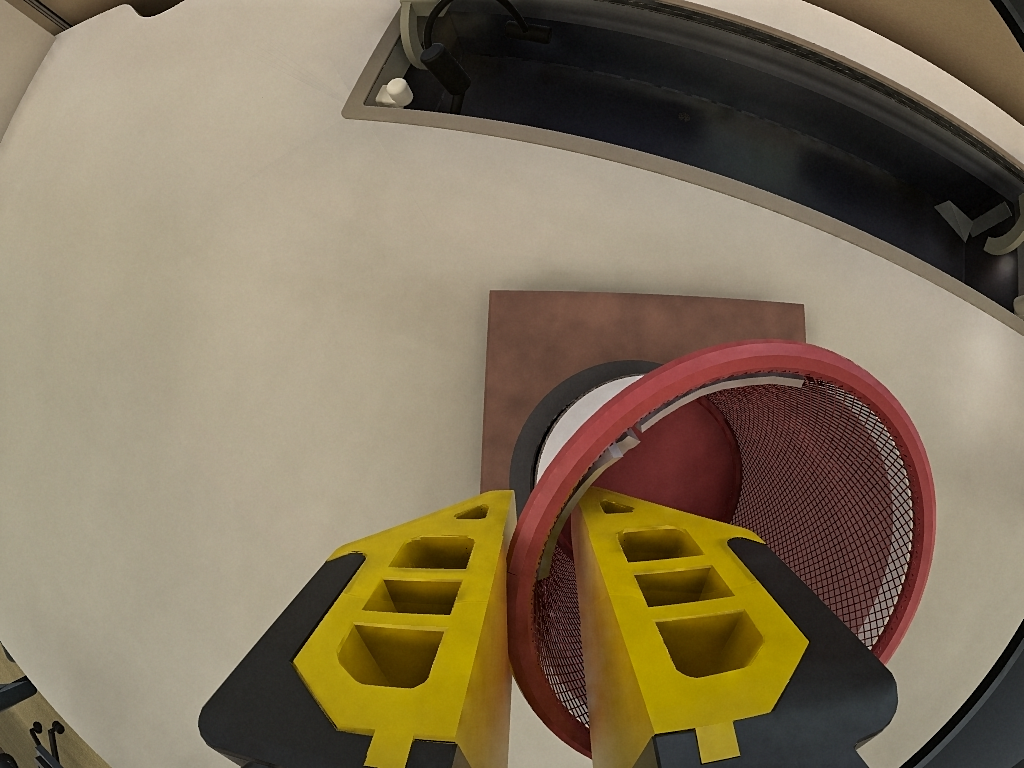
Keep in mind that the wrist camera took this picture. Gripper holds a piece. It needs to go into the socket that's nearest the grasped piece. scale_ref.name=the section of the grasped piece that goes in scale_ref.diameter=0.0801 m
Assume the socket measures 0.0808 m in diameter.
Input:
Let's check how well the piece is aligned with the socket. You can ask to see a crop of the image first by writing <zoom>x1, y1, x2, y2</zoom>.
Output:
<zoom>420, 260, 800, 640</zoom>
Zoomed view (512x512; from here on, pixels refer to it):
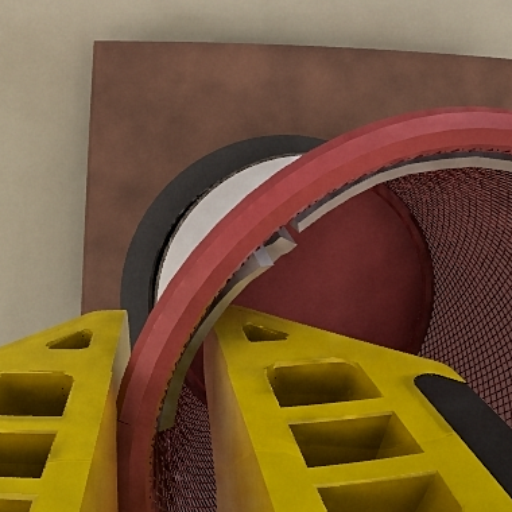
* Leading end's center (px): (301, 300)
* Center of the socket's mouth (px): (284, 299)
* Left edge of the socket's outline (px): (147, 300)
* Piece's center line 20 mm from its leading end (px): (319, 318)
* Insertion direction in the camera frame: [0.13, 0.07, 0.99]
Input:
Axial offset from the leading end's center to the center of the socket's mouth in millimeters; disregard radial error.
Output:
Hard to tell when looking along the axis: probably 1 to 21 mm. A look from the side would help.
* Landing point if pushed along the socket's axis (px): (294, 293)
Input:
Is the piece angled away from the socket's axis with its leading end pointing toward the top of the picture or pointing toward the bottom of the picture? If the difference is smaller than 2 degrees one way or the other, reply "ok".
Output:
Up
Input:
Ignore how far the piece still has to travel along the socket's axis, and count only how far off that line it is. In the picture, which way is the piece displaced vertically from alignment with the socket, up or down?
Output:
Up
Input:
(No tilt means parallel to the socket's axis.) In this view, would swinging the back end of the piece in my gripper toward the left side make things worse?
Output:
No
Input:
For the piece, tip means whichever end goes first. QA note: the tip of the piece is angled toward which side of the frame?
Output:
Left
